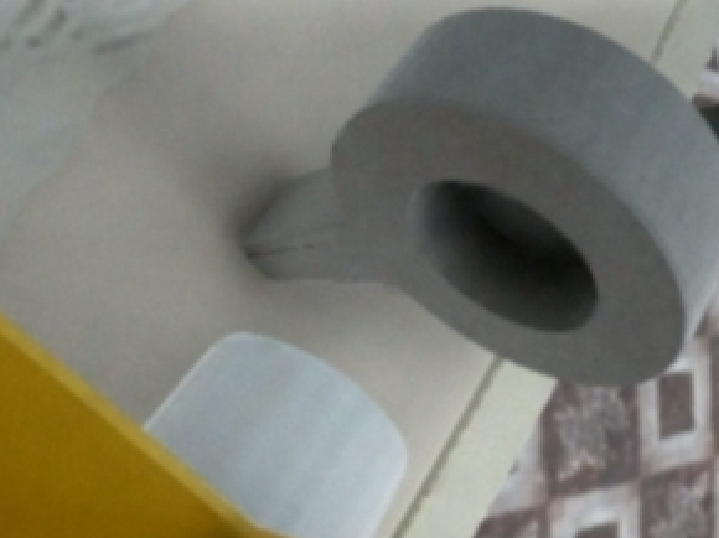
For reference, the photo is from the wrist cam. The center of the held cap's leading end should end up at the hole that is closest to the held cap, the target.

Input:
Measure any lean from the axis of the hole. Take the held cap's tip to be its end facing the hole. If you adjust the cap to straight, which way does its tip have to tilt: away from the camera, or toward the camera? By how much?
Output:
Toward the camera, 5 degrees
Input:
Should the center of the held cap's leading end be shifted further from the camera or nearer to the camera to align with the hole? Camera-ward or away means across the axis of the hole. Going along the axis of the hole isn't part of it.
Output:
further
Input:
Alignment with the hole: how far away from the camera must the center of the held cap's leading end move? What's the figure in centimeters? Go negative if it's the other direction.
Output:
0.41
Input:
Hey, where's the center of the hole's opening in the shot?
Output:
(500, 260)
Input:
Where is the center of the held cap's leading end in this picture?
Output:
(313, 402)
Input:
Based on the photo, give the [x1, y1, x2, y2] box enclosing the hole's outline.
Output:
[407, 180, 597, 332]
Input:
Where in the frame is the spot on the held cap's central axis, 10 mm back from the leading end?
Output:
(252, 493)
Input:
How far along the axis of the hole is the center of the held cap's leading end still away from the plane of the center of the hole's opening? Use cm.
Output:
2.54 cm
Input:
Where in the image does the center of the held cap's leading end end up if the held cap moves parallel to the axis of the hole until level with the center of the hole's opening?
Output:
(451, 202)
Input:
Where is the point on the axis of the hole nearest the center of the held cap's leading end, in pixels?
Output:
(372, 457)
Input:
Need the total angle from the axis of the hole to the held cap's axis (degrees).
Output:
5
